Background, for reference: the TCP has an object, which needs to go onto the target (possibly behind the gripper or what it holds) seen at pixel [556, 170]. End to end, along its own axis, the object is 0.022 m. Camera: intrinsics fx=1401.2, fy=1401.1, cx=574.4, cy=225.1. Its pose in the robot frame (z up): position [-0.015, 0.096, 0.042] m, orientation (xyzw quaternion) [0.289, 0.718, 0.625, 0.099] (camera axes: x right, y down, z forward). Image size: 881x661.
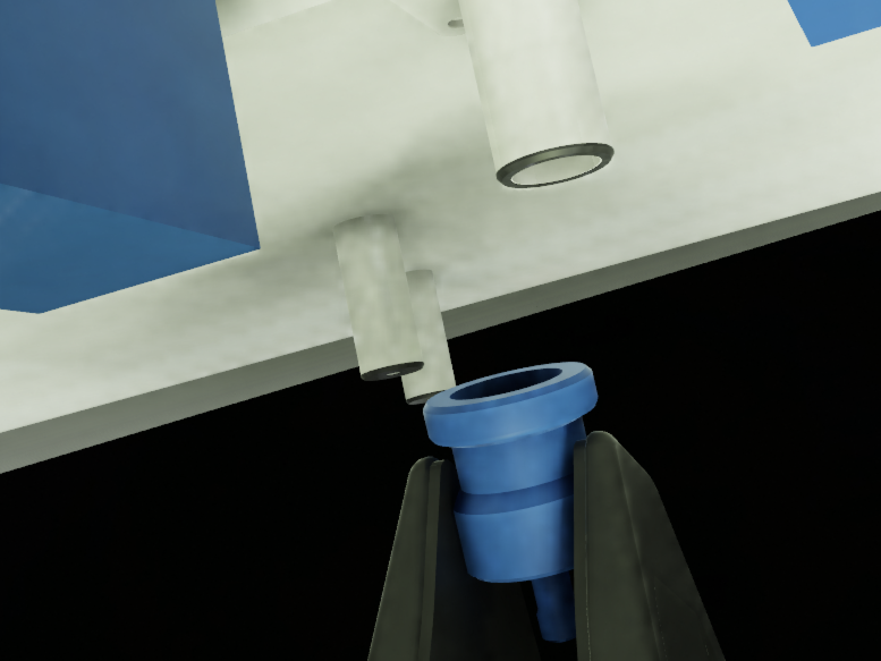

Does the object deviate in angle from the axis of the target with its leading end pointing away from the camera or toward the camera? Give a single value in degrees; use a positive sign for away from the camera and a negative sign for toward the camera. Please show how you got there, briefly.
If it were straight, the object would be seen about 84° from end-on
It's seen about 99° from end-on
Its rear end leans 99 - 84 = 15° away from the camera, so its leading end points toward the camera
Final answer: -15
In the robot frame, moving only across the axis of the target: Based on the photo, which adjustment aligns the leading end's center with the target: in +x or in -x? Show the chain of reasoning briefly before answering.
Move right ≈ 7.3 mm, along [-0.84, 0.55, 0.00]
Move away from the camera ≈ -23.6 mm, along [0.55, 0.84, 0.00]
x: 7.3 × -0.84 + -23.6 × 0.55 = -19.1 mm
Final answer: -x
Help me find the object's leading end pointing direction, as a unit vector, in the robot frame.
[-0.13, -0.21, -0.97]
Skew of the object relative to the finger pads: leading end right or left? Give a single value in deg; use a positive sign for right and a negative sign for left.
0
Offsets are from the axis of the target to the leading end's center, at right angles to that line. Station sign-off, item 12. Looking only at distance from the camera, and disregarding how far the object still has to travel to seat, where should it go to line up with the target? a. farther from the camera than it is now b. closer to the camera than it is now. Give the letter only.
b
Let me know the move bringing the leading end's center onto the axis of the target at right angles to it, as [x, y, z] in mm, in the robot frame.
[-19.0, -15.7, 0.0]
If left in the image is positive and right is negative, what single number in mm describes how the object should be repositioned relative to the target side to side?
-7.3 mm
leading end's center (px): (506, 383)
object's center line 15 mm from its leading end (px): (545, 554)
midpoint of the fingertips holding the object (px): (543, 467)
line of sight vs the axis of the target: 76°
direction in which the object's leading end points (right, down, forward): [-0.22, -0.97, -0.06]
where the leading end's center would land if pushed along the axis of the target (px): (478, 255)
